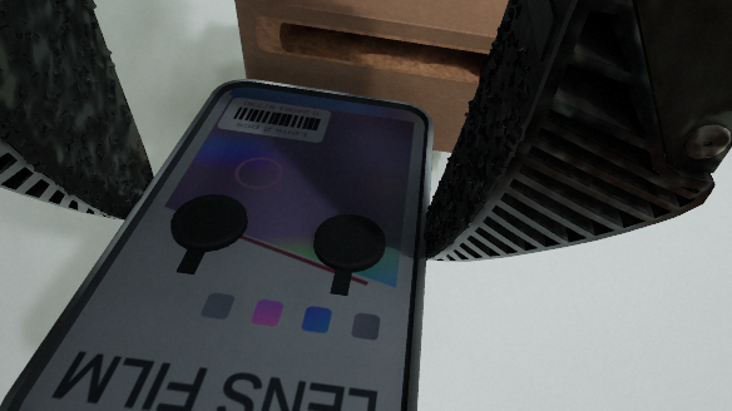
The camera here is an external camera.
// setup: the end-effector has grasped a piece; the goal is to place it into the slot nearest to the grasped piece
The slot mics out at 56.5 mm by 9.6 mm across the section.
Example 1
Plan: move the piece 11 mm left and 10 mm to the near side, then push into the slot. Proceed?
Not yet. That move goes the wrong way. Swing the piece's back end 10 degrees to the far side, pivoting on its leading end. Shift the piece 11 mm right and 10 mm to the near side. Then push it straight in.
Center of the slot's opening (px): (384, 52)
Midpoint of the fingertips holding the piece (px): (283, 268)
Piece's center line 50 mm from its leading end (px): (278, 248)
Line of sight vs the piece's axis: 35 degrees
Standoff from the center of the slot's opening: 13 mm
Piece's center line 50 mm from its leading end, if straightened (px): (279, 274)
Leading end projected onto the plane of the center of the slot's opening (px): (339, 69)
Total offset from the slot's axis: 15 mm
